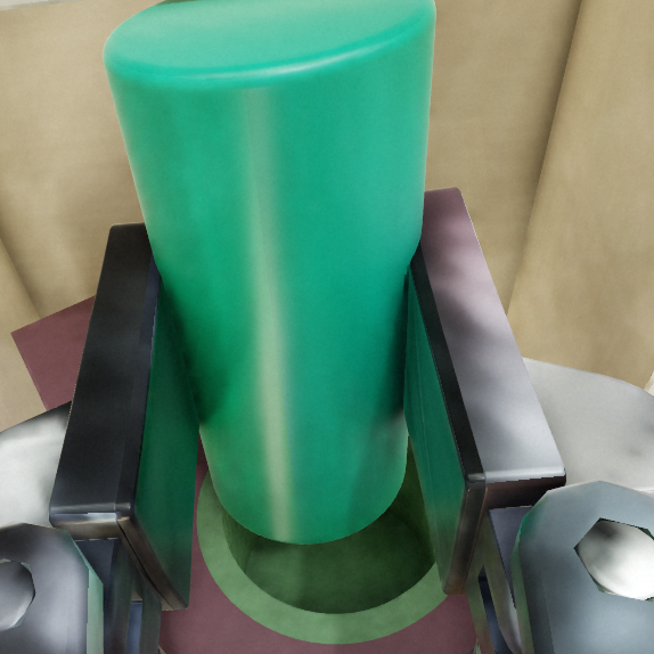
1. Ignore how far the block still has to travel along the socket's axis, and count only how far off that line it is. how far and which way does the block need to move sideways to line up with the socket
3.4 mm right

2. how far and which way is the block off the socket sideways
3.4 mm left

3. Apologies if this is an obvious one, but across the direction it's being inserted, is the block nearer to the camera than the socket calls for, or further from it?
further

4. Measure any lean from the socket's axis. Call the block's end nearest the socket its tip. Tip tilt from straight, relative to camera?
4° toward the camera.

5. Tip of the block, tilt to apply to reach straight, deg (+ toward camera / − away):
-4°
